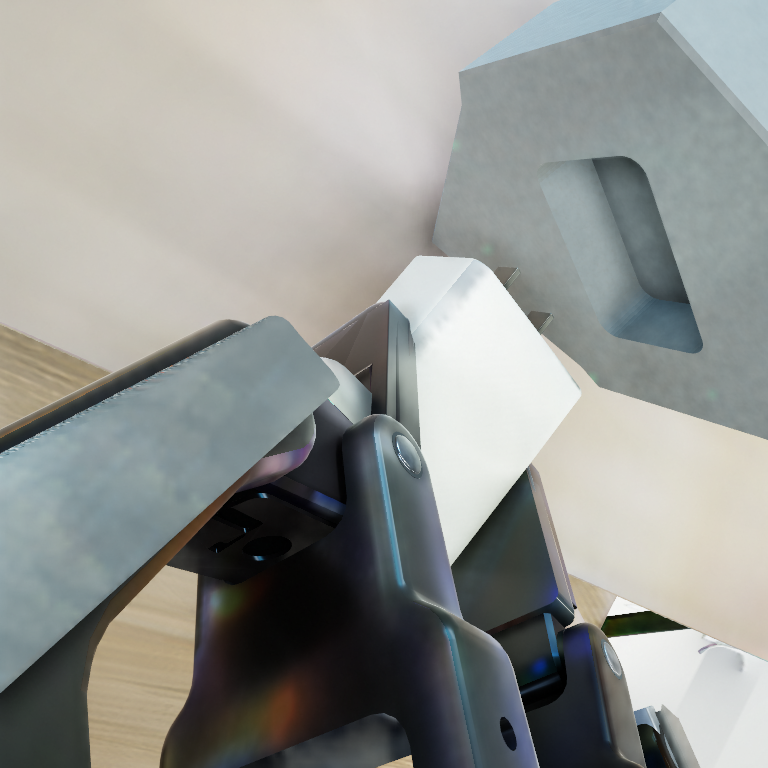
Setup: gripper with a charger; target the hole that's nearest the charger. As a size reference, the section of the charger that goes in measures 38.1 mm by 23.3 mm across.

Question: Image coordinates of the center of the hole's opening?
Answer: (619, 259)
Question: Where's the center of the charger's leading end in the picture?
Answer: (526, 291)
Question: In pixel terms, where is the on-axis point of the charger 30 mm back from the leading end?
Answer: (433, 409)
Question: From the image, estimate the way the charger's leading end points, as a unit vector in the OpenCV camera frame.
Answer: [0.62, -0.76, 0.18]
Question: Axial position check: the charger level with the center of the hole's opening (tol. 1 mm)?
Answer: no
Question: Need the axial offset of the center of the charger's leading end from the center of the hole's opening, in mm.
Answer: 8.5 mm
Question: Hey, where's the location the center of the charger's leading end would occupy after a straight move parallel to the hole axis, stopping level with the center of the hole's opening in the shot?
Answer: (556, 265)
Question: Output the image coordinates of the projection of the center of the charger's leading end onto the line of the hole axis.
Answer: (586, 288)
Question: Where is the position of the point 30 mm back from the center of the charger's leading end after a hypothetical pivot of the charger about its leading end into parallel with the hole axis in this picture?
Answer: (415, 388)
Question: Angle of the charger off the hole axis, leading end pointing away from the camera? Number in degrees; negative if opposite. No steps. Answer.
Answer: -4
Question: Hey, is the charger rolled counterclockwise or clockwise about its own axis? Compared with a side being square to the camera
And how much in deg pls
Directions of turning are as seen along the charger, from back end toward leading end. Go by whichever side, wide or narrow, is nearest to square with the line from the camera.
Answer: clockwise, 35°
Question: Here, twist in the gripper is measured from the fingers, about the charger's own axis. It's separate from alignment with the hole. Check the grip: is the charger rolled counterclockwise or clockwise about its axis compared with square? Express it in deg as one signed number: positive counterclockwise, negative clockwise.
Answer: -2
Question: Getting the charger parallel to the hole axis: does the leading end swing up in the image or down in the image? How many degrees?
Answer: down, 10°
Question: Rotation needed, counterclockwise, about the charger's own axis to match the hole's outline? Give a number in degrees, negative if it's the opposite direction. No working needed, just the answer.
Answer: -1
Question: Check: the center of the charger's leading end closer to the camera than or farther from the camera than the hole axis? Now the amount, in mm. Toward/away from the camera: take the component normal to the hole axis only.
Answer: farther, 16.3 mm
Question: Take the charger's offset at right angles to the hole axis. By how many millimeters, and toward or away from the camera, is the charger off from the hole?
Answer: 16.3 mm away from the camera.
